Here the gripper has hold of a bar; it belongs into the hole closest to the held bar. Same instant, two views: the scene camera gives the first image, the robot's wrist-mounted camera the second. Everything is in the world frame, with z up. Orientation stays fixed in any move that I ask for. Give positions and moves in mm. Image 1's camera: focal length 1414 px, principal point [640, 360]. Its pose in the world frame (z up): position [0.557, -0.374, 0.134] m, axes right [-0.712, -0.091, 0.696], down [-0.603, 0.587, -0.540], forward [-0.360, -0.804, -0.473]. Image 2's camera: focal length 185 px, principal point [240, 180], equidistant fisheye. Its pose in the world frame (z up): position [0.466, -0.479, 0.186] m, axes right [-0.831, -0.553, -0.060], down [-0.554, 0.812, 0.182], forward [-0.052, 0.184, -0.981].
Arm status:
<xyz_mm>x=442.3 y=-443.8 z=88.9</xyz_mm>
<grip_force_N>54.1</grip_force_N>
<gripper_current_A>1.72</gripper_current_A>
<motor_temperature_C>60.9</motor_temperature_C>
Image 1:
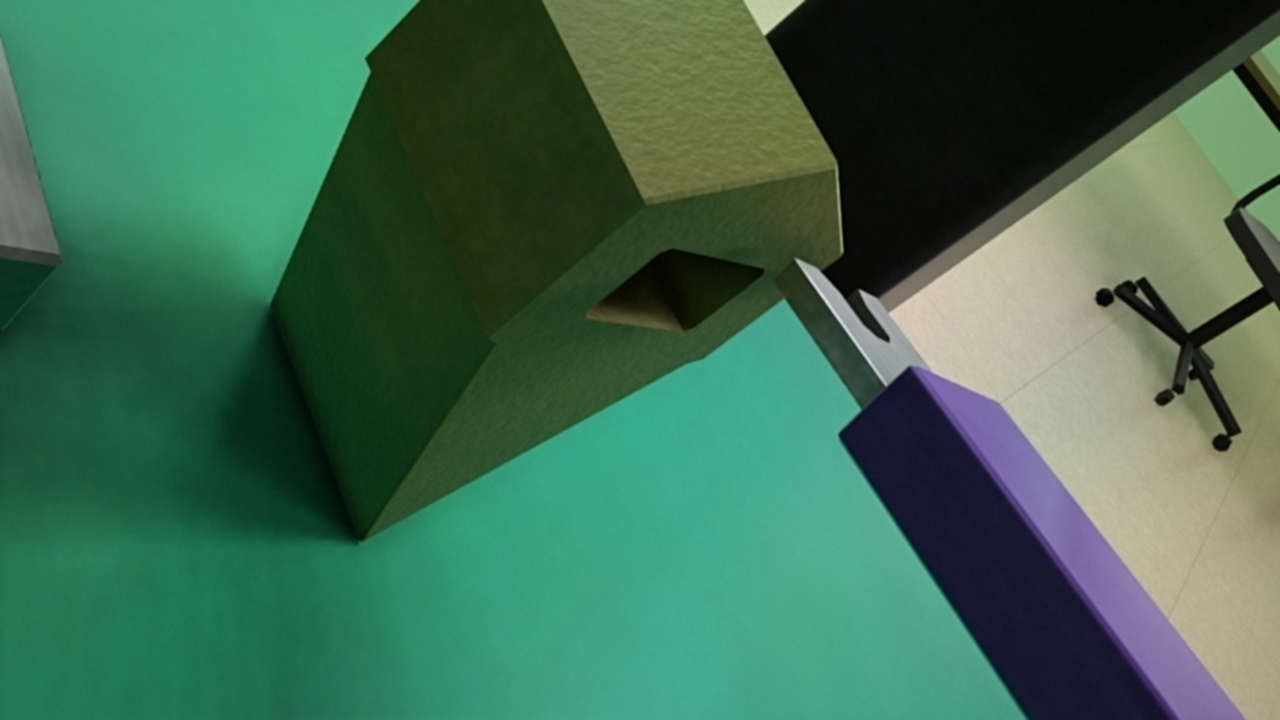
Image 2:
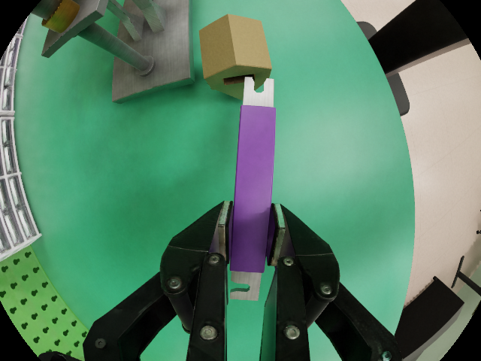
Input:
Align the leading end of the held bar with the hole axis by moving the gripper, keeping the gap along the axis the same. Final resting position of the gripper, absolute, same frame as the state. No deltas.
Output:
x=451.6 y=-435.5 z=77.4
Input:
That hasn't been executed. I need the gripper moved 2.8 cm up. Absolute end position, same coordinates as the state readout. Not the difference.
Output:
x=442.3 y=-443.8 z=116.9
